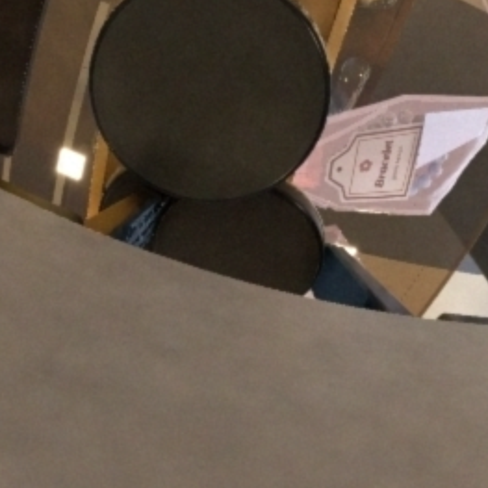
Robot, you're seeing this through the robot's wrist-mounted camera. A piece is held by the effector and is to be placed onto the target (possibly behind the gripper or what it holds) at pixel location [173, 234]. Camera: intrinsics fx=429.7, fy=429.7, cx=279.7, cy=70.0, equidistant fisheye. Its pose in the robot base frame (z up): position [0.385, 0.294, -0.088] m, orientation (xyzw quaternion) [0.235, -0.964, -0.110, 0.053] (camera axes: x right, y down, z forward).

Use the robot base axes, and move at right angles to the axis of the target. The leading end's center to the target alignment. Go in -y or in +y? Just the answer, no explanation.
+y

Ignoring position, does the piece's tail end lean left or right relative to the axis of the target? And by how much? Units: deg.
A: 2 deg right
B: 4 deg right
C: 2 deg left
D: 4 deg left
D

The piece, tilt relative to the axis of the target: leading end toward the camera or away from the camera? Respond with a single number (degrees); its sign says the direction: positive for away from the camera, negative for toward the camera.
+1

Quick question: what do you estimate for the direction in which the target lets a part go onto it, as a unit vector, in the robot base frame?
[0.00, 0.00, -1.00]

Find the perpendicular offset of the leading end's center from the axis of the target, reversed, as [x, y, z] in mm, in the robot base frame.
[23.8, 12.3, 0.0]
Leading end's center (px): (238, 241)
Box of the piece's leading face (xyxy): [156, 165, 325, 303]
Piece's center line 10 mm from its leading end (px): (236, 256)
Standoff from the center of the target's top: 4 mm
